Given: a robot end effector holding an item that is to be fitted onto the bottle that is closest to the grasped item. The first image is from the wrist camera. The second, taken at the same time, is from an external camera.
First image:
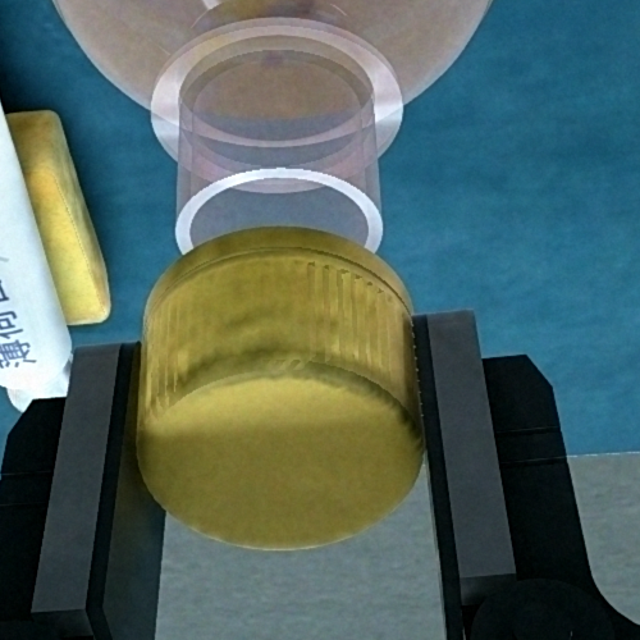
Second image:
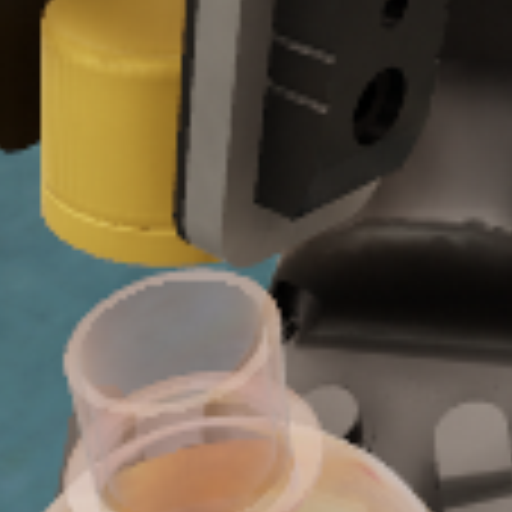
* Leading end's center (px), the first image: (279,329)
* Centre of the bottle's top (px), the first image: (279,234)
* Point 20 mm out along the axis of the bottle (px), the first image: (280,375)
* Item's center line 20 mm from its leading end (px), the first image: (280,464)
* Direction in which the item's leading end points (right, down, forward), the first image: [-0.01, -0.64, 0.76]
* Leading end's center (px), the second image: (181,194)
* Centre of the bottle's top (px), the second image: (169,339)
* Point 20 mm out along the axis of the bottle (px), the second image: (143,189)
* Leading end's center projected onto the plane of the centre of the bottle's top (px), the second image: (200,318)
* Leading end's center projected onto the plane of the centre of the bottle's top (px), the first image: (278,211)

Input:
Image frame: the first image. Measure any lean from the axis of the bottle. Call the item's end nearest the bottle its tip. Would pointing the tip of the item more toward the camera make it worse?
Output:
No

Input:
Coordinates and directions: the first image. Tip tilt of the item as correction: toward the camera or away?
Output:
As correction, the tip should be tilted 13° toward the camera.

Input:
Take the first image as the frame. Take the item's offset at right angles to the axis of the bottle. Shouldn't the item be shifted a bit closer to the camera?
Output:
No

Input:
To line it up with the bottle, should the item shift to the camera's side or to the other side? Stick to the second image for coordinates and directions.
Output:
the camera's side
